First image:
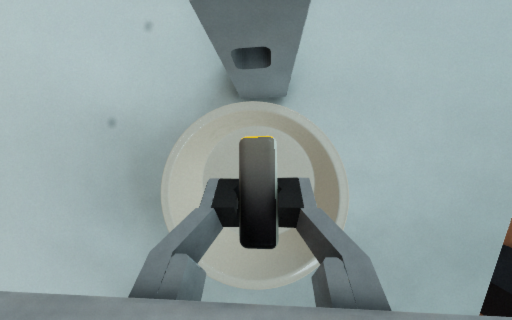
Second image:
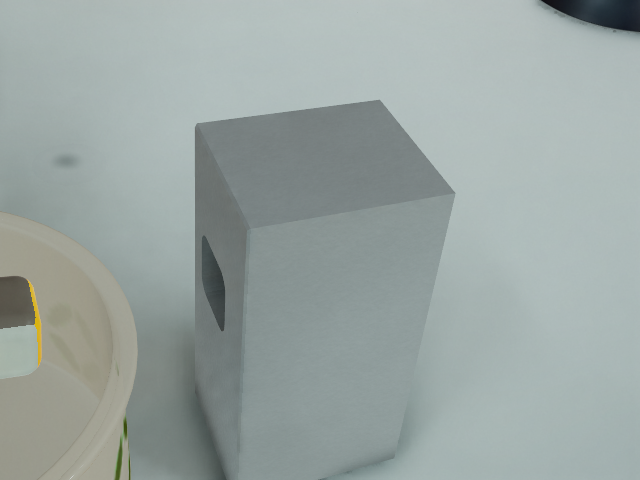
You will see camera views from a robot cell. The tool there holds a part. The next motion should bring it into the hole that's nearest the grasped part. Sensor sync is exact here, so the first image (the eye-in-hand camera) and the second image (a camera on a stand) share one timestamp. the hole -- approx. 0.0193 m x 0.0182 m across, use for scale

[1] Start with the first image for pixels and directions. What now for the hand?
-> Tilt the part's rear end 6° farther from the camera, pivoting on its leading end. Shift the part 2.5 mm left and 0.9 mm farther from the camera. Then push it straight in.
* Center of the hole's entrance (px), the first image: (251, 59)
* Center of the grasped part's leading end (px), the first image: (258, 138)
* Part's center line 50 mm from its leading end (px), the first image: (259, 239)
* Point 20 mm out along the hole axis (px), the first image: (252, 99)
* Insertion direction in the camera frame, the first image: [-0.02, -1.00, -0.03]
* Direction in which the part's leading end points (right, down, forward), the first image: [-0.01, -1.00, 0.07]
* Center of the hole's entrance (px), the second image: (212, 283)
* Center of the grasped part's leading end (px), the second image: (37, 322)
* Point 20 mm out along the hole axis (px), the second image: (127, 299)
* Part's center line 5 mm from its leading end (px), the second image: (13, 325)
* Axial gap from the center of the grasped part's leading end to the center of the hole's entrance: 39.8 mm
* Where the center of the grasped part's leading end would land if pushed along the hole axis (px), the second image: (216, 288)
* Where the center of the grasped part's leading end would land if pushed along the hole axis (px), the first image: (256, 58)
